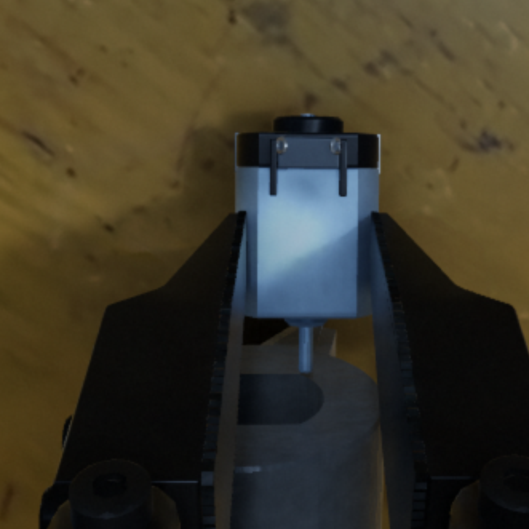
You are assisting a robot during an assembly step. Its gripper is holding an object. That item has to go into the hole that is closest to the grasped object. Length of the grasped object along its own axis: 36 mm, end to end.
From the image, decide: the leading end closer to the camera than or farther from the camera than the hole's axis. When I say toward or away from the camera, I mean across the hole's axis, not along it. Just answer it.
Farther

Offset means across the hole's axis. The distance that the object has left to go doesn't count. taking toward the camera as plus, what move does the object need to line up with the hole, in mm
+2.0 mm

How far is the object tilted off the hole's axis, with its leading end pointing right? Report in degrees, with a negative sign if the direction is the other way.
0

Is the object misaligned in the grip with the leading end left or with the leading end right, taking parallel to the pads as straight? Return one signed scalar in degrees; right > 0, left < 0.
0

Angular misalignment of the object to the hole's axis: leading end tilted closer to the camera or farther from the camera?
Closer

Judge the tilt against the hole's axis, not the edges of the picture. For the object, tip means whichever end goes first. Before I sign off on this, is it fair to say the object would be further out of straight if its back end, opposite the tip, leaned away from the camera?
Yes

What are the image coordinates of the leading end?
[305, 371]

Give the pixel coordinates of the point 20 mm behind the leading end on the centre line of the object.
[307, 230]

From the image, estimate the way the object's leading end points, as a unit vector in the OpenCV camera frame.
[-0.01, 1.00, 0.03]

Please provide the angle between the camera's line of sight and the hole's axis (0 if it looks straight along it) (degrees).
64

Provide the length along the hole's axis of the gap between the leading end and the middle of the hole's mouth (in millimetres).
3.0

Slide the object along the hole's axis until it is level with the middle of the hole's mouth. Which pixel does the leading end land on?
[305, 391]

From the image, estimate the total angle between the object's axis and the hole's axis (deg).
14
